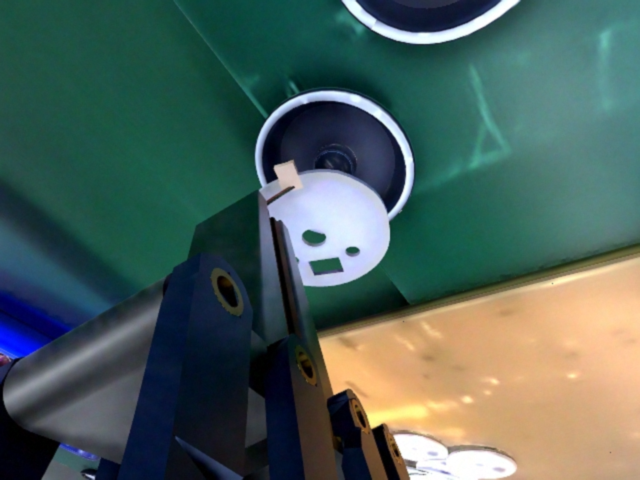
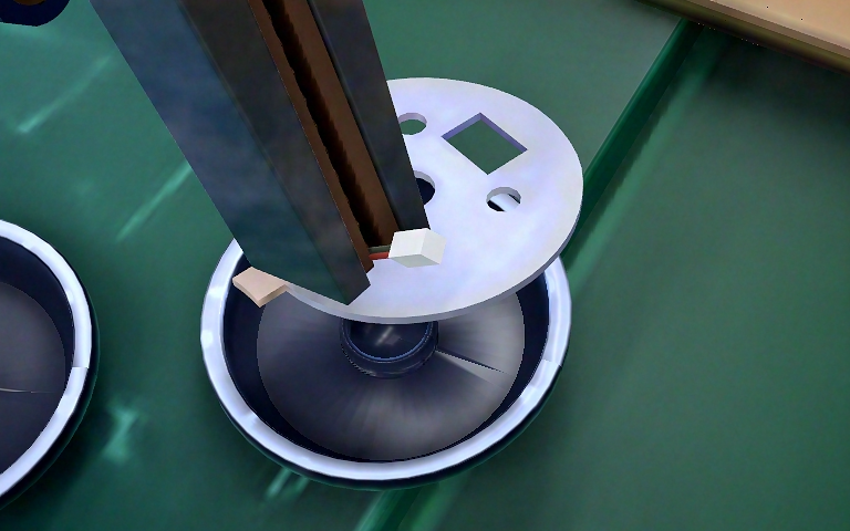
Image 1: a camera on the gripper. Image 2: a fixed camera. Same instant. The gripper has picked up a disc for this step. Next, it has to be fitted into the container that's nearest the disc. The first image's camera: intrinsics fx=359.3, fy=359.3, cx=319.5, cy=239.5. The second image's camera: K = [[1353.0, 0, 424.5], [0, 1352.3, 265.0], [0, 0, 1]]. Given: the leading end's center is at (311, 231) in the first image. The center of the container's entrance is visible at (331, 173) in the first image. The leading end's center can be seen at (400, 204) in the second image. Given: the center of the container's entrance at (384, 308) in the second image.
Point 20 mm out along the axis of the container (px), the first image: (321, 200)
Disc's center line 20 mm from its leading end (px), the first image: (305, 274)
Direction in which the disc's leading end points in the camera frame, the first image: [0.08, -0.70, 0.71]
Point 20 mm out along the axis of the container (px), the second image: (371, 249)
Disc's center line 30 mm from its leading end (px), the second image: (382, 60)
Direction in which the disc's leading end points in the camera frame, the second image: [0.07, 0.65, 0.75]
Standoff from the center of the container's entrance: 30.9 mm
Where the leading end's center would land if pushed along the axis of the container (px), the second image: (417, 300)
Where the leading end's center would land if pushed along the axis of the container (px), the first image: (328, 186)
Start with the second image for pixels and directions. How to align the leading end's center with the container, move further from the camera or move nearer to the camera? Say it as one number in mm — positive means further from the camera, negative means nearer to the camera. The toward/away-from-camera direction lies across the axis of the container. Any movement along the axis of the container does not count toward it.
-0.3
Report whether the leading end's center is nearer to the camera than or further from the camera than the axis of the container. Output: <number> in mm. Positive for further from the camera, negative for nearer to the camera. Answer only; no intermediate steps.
0.3
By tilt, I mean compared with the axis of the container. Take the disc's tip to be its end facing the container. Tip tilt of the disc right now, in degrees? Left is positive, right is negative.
+2.1°
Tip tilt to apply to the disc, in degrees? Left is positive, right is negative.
-2.1°
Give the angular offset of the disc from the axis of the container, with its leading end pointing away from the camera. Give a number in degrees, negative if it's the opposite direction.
-8.9
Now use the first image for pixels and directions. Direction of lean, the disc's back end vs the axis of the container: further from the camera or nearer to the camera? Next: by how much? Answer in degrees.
Further, 1.4 degrees
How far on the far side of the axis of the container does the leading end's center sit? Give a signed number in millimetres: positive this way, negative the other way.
6.1
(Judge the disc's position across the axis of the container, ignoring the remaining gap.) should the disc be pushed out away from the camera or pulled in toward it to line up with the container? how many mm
pulled in toward the camera, 6.1 mm
